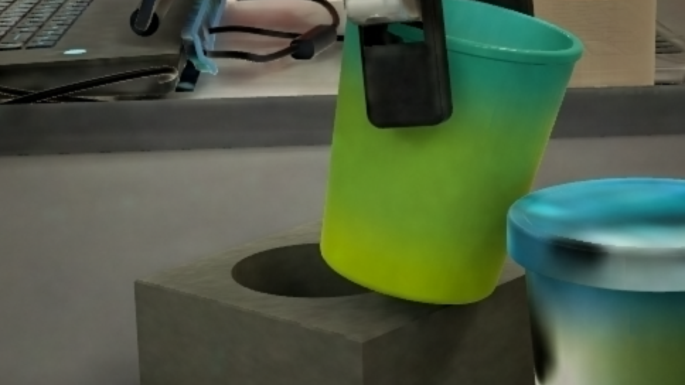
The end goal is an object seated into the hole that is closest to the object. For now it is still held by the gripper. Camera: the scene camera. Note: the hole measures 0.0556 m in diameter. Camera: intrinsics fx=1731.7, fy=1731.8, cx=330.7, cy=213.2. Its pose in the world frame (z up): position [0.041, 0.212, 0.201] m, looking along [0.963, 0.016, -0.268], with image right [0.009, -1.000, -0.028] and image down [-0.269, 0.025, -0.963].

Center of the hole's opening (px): [322, 268]
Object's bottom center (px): [406, 271]
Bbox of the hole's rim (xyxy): [230, 242, 414, 297]
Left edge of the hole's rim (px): [230, 271]
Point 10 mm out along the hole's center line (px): [321, 237]
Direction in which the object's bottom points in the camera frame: [-0.20, 0.93, 0.30]
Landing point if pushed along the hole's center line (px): [407, 295]
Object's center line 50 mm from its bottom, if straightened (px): [403, 100]

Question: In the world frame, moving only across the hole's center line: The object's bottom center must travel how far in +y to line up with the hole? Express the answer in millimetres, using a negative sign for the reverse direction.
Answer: +25

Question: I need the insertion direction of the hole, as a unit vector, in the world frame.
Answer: [0.00, 0.00, -1.00]

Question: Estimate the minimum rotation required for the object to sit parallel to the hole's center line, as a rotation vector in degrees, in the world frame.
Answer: [-13, 2, 0]

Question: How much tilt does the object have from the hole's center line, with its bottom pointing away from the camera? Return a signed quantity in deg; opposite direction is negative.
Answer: +2

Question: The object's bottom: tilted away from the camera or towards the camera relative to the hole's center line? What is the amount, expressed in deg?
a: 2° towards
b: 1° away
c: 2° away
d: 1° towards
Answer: c

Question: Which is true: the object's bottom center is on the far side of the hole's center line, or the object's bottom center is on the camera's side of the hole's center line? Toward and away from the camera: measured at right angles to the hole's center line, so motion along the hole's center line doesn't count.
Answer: Camera's side

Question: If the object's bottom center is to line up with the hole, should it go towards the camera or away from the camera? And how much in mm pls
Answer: Away, 28 mm

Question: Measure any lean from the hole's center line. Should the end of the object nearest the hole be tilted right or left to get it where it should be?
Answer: right

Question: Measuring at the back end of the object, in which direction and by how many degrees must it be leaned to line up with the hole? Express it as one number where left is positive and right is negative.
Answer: +13°
